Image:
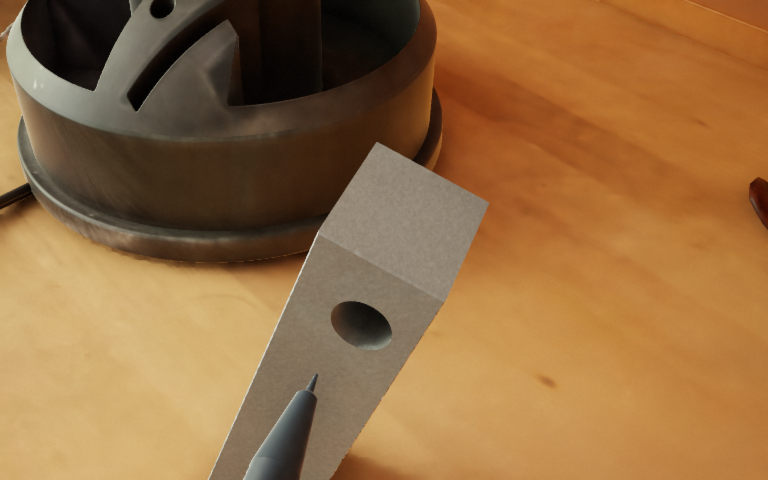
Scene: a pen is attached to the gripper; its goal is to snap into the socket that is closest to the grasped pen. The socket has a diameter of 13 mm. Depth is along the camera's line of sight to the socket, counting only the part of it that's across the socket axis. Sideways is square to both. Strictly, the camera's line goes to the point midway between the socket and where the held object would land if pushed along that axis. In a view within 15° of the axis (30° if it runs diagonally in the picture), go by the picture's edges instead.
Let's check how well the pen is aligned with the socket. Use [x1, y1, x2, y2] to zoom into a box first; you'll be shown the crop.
[200, 210, 470, 480]
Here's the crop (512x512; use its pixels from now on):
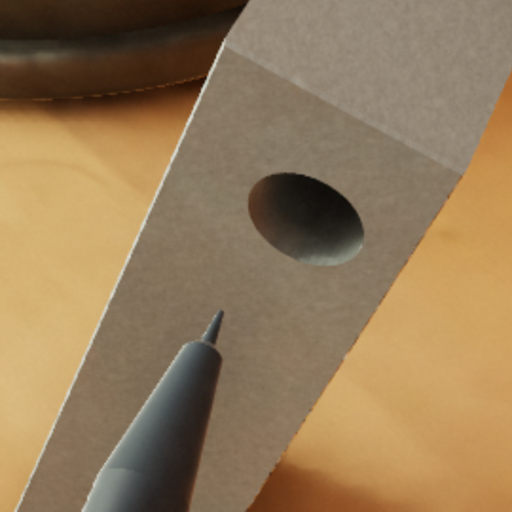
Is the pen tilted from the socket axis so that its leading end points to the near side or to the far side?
Near side
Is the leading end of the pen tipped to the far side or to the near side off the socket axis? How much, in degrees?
Near side, 10°
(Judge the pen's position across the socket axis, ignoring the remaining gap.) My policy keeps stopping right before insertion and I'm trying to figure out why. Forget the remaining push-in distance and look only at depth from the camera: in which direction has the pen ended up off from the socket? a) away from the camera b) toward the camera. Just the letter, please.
b
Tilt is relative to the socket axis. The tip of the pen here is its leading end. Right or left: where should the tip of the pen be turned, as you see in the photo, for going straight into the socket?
right
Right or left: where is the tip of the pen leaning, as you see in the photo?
left
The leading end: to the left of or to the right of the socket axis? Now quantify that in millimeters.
Left, 3 mm
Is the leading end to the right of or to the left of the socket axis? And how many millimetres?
Left, 3 mm
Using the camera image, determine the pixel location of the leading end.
(222, 310)
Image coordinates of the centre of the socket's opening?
(305, 220)
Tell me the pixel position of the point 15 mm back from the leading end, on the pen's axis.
(164, 445)
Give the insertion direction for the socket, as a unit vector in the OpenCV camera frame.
[0.34, -0.60, 0.72]
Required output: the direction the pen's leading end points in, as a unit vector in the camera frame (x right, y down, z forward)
[0.31, -0.74, 0.59]
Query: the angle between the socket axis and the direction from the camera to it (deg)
49°
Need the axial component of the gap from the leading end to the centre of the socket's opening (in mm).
16 mm
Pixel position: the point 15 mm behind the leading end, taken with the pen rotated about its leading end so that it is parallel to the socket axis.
(157, 427)
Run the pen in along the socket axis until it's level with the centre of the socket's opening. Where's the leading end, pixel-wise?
(284, 197)
